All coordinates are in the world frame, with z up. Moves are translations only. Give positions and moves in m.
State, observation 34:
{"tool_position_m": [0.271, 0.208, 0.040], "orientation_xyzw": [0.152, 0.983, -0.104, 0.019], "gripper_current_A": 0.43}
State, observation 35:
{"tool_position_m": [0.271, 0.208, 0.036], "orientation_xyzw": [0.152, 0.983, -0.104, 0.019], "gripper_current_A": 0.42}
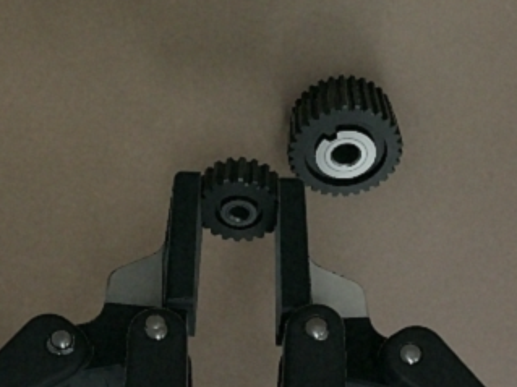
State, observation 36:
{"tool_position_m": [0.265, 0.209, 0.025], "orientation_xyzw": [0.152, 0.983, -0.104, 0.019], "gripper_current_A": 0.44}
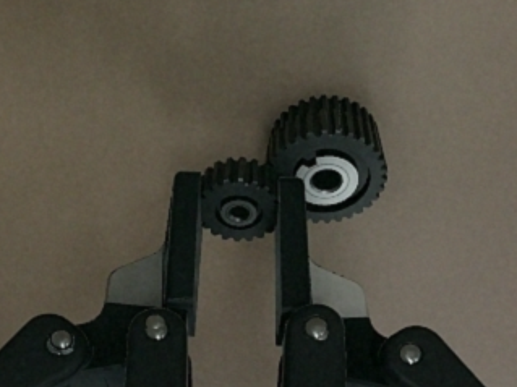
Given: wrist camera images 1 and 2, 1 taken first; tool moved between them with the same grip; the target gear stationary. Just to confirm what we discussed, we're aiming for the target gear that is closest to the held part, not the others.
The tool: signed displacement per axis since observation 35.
[-0.006, 0.001, -0.011]

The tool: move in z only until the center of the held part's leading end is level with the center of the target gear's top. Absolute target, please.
[0.265, 0.209, 0.025]
